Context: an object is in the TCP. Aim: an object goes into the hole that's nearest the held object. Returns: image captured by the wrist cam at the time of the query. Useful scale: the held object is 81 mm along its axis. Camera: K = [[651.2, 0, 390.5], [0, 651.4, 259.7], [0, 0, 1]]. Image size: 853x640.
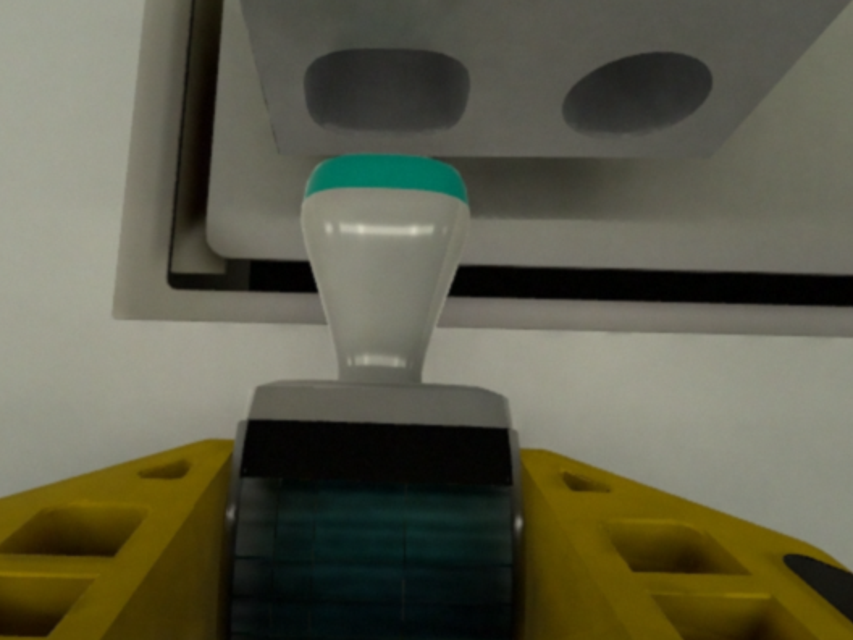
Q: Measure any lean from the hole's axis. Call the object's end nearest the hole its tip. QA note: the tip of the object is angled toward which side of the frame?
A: Right

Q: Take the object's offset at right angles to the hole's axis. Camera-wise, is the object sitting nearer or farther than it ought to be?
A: nearer
